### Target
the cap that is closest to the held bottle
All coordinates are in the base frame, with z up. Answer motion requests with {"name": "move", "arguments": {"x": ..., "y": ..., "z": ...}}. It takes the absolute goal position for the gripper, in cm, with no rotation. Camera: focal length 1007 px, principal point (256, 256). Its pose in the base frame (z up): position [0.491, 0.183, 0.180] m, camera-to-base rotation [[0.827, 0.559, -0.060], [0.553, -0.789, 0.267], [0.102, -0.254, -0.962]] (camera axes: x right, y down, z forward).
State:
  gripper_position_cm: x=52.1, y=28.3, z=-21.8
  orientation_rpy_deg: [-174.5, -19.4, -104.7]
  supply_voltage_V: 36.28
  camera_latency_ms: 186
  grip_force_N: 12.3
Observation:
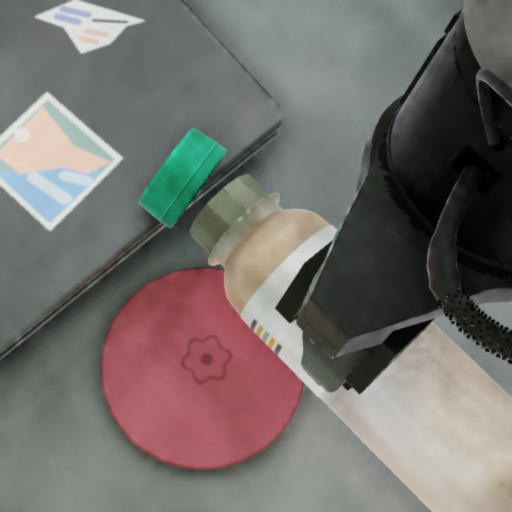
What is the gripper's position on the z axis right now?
-21.8 cm
